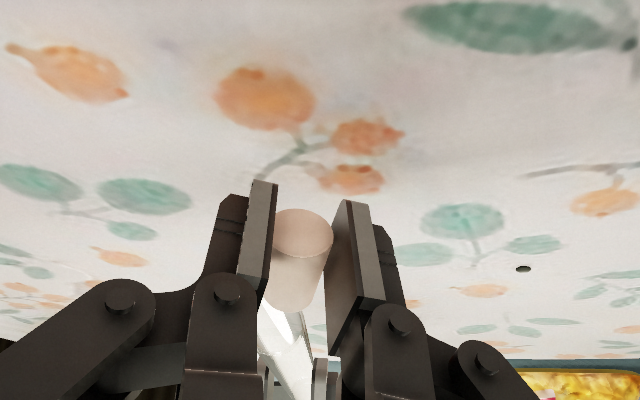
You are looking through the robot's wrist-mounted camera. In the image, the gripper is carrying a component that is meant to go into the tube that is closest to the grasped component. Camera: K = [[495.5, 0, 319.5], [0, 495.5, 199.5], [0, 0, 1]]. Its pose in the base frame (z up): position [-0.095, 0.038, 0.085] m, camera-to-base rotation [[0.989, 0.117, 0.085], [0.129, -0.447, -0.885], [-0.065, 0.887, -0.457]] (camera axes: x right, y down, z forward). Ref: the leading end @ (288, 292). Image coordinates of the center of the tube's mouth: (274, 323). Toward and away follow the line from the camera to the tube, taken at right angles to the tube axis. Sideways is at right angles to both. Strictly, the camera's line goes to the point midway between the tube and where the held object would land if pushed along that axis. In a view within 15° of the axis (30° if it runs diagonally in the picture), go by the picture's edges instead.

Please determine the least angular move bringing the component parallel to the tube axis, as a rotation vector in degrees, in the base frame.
[22, 3, 9]
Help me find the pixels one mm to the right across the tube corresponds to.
3.2
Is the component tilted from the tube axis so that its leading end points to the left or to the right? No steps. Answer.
Left
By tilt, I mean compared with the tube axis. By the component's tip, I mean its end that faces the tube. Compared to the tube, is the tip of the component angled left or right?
Left.
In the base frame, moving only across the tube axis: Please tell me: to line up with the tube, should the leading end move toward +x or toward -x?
-x
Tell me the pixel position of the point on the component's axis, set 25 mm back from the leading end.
(298, 236)
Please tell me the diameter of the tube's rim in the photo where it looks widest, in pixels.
55 px
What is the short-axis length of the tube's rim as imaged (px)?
52 px
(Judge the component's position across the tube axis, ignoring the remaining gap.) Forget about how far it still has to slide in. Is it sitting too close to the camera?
No
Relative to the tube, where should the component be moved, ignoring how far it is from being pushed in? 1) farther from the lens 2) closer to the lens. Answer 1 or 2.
2
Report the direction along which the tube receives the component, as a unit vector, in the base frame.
[0.15, -0.99, 0.00]
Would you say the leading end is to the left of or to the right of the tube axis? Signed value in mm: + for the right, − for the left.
7
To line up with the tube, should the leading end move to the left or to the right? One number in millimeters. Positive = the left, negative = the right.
7
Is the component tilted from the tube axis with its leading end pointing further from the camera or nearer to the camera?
Nearer
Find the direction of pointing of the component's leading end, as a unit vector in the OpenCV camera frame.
[-0.16, 0.74, 0.65]
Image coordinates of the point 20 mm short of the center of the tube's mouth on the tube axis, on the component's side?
(267, 307)
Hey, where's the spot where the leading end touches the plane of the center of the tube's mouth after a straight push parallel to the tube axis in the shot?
(290, 300)
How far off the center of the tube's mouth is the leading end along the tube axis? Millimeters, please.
Hard to tell when looking along the axis: probably 0 to 16 mm. A look from the side would settle it.
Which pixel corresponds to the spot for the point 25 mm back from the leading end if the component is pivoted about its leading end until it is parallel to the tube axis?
(280, 264)
